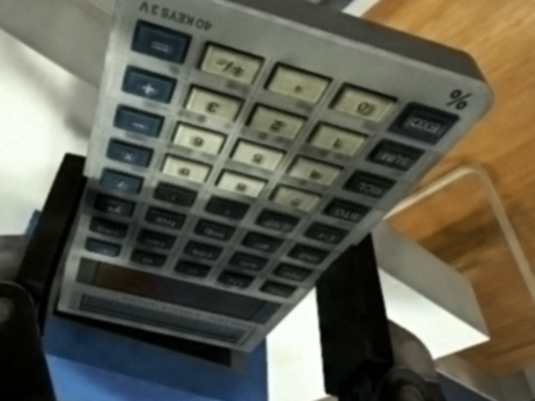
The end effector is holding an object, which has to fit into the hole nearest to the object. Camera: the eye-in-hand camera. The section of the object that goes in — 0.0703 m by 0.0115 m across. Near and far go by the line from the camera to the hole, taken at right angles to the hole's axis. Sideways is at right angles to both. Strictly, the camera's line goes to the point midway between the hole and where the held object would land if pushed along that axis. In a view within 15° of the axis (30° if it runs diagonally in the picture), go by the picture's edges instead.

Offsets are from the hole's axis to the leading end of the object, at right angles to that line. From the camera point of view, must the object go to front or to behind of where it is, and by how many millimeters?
To behind, 3 mm

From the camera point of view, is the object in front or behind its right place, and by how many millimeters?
In front, 3 mm

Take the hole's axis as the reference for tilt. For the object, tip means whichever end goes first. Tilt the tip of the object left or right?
Left

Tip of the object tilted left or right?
Right

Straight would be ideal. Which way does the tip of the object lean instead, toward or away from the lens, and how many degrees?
Away from the lens, 10°

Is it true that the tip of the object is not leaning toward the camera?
Yes

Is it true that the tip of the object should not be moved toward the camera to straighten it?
No
